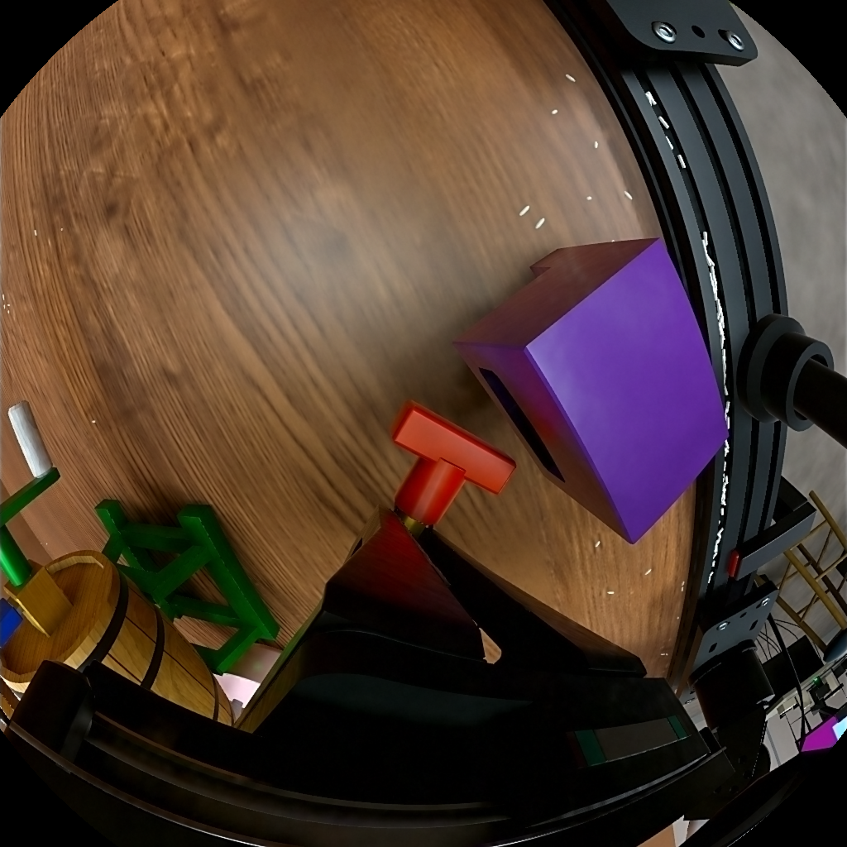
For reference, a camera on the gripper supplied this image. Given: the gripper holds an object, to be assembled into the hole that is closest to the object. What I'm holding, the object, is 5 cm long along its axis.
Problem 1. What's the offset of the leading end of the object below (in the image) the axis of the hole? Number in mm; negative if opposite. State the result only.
-10
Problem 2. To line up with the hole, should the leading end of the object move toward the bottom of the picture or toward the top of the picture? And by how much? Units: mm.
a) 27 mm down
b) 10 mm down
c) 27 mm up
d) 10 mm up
b
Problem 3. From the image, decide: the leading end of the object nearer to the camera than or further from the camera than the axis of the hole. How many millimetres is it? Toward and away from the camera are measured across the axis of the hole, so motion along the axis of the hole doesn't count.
Further, 9 mm
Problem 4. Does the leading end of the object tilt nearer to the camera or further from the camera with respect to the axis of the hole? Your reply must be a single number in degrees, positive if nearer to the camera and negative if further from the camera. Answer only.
+10.7
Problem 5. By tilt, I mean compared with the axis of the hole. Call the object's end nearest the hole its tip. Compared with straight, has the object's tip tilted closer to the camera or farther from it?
Closer to the camera.
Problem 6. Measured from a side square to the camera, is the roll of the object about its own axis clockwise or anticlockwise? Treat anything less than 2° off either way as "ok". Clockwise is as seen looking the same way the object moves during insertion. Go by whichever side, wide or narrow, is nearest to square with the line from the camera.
Clockwise
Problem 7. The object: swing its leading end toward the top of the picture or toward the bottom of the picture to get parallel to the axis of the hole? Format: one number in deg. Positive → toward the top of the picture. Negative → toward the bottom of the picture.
-19.1
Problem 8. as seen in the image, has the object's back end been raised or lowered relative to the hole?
it's been lowered.
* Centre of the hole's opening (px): [524, 427]
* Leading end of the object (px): [464, 431]
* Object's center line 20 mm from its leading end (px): [430, 487]
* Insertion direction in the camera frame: [0.78, -0.63, -0.01]
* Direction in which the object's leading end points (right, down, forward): [0.51, -0.85, -0.14]
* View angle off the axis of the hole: 78.3°
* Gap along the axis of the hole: 13 mm
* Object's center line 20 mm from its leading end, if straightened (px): [411, 473]
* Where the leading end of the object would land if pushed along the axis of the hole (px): [497, 404]
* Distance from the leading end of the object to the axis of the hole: 13 mm
